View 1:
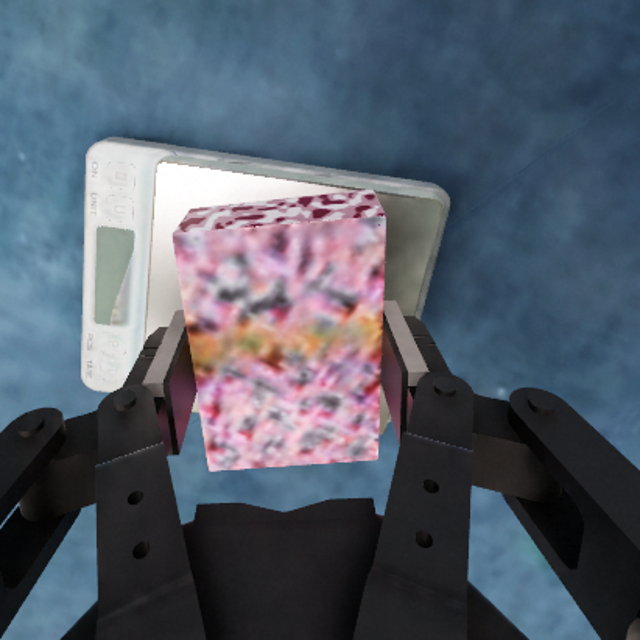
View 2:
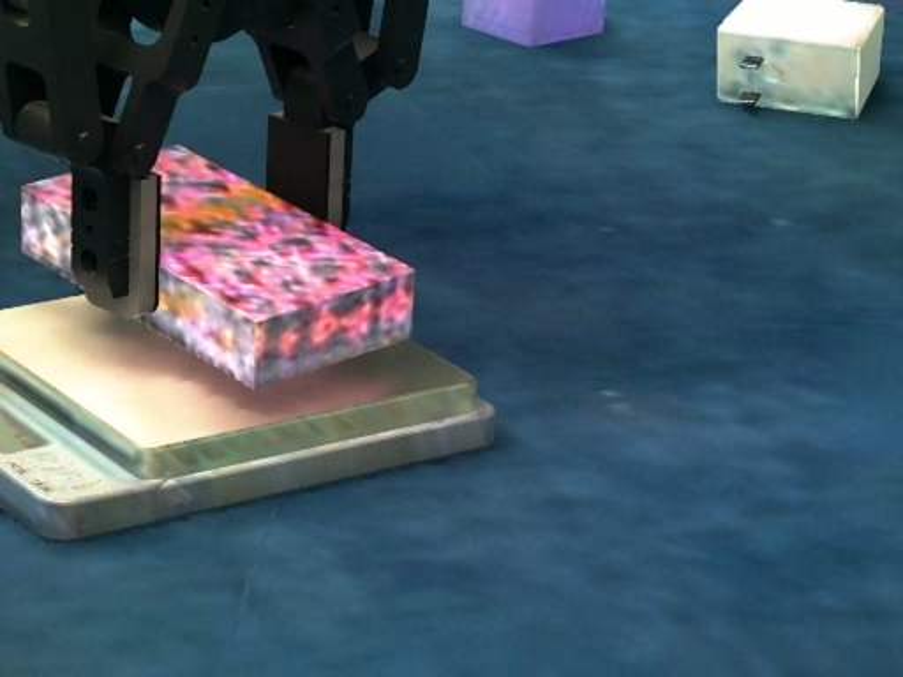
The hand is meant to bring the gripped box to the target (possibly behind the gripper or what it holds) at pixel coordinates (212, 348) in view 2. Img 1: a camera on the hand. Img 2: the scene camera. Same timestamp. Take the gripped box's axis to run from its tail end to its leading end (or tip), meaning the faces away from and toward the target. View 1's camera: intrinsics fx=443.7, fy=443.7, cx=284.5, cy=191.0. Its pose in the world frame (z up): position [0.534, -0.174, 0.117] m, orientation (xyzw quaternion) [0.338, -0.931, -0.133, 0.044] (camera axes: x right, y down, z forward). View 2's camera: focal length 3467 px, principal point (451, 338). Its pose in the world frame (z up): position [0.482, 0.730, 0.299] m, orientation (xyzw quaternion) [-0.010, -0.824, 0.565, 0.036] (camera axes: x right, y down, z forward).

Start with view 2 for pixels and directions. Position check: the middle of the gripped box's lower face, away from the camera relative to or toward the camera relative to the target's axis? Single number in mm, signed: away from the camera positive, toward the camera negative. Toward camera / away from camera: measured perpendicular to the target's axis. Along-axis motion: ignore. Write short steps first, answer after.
View 2: leading end at (210, 294), target at (212, 348)
View 1: leading end at (286, 321), target at (280, 311)
Let g be the gap along the axis, d the offset away from view 2's camera, and s the offset to the right in view 2
s ≈ -0.8 mm
In view 2 it looks 13.9 mm out along the axis: 0.93 g + 0.36 d = 13.9
In view 1 it looks 3.3 mm out along the axis: 0.52 g - 0.67 d + 0.53 s = 3.3
Solving: g = 13.1 mm, d = 4.6 mm
So: 4.6

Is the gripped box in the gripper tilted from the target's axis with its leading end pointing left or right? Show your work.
Leading end at (210, 294)
10 mm back along its center line: (214, 259)
If it were straight, that would be at (211, 257)
The difference has a component of 3.3 px right
At about 3.91 px/mm, that's 3.3 / 3.91 = 0.8 mm
Its tail end leans asin(0.8 / 10) = 5° that way, so its leading end points left
So: Left

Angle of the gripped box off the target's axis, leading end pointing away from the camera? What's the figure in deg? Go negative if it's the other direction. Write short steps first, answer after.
Leading end at (210, 294)
10 mm back along its center line: (214, 259)
If it were straight, that would be at (211, 257)
The difference has a component of 1.0 px toward the camera
At about 1.32 px/mm, that's 1.0 / 1.32 = 0.8 mm
Its tail end leans asin(0.8 / 10) = 5° that way, so its leading end points away from the camera
So: 5

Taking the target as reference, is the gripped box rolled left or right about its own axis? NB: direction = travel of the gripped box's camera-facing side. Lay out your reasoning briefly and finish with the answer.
Across its leading end, its midline runs from (92, 228) to (336, 364)
Matched to the target, that would run from (121, 222) to (305, 371)
So it's rolled about 12° right
So: Right

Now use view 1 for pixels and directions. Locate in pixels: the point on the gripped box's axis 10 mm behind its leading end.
(287, 342)

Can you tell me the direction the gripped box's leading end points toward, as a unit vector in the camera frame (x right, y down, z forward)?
[-0.01, -0.38, 0.92]

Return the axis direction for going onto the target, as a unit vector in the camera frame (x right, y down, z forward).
[0.01, -0.28, 0.96]

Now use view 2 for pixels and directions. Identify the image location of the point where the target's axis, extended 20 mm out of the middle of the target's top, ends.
(214, 275)

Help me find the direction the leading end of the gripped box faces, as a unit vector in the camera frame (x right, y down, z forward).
[-0.14, 0.90, 0.42]

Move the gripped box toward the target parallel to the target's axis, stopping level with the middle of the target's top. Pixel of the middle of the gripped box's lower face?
(209, 341)

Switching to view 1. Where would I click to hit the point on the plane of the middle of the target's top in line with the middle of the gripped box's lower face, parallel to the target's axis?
(287, 301)
